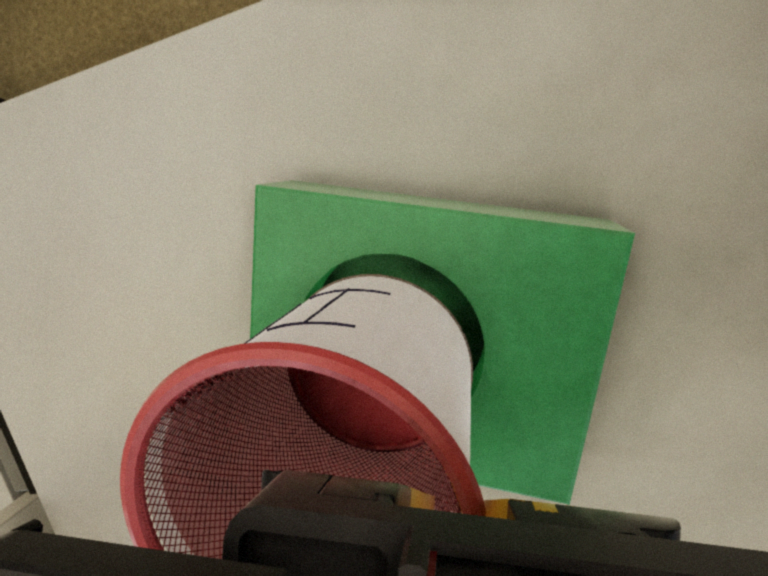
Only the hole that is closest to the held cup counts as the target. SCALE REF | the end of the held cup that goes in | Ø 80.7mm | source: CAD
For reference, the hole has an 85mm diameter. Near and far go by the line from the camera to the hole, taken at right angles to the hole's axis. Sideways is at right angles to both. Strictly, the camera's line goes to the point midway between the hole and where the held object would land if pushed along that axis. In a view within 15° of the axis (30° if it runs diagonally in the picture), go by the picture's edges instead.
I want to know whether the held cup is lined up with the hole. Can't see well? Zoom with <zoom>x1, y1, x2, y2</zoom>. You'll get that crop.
<zoom>250, 190, 580, 520</zoom>
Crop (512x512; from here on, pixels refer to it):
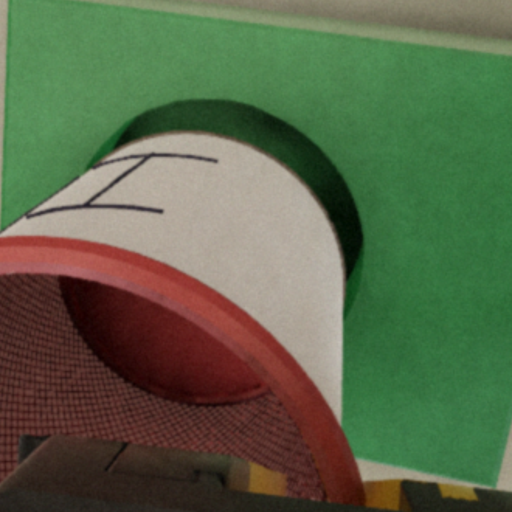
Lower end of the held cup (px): (196,272)
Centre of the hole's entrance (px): (210,246)
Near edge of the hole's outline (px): (279,116)
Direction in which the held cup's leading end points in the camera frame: [0.20, -0.25, 0.95]
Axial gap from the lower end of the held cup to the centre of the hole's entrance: 10.5 mm
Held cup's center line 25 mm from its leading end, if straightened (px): (174,313)
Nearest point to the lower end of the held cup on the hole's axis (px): (203,260)
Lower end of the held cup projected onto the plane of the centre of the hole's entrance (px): (203,258)
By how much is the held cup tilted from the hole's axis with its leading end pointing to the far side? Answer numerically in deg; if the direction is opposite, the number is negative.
0
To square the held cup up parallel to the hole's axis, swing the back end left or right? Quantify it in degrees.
0°
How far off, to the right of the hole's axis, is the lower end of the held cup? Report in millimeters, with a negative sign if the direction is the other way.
-0.2
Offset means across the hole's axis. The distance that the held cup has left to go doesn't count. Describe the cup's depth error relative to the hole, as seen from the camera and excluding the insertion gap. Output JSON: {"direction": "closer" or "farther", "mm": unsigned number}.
{"direction": "farther", "mm": 4.1}
